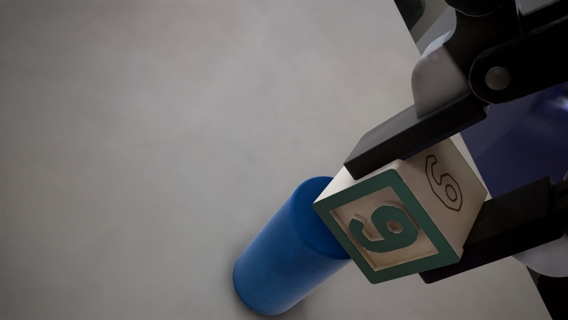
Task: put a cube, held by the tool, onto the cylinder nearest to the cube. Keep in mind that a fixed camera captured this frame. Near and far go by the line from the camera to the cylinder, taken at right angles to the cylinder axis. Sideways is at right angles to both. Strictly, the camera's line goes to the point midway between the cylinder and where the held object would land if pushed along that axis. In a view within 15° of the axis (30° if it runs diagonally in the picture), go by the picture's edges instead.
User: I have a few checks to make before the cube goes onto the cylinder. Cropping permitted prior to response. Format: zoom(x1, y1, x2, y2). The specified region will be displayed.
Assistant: zoom(220, 30, 510, 320)
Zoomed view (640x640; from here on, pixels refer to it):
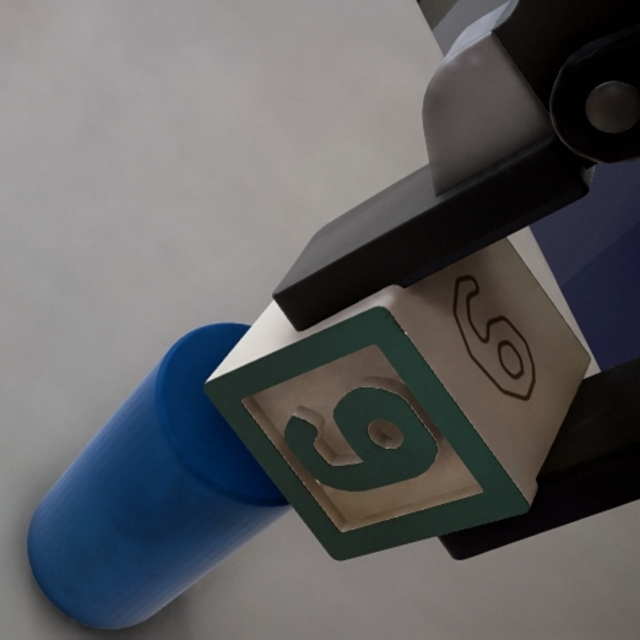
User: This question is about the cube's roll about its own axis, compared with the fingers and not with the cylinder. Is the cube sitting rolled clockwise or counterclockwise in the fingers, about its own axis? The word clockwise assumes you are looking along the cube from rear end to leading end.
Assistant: counterclockwise
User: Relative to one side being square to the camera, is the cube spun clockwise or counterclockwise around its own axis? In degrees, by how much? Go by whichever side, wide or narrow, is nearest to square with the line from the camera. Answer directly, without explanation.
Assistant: counterclockwise, 23°
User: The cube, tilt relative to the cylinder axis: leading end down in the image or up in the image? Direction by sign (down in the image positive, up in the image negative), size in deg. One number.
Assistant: -15
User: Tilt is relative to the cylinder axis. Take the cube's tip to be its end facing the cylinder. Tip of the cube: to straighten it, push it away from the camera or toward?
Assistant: Away
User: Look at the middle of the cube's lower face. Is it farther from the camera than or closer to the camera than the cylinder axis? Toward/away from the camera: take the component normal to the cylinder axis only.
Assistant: farther
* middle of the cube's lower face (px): [314, 407]
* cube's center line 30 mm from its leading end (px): [498, 337]
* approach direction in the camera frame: [-0.37, 0.50, 0.78]
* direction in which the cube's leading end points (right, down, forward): [-0.63, 0.35, 0.70]
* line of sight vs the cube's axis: 51°
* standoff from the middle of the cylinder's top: 8 mm
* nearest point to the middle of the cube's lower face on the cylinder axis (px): [277, 384]
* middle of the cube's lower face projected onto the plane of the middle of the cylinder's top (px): [288, 429]
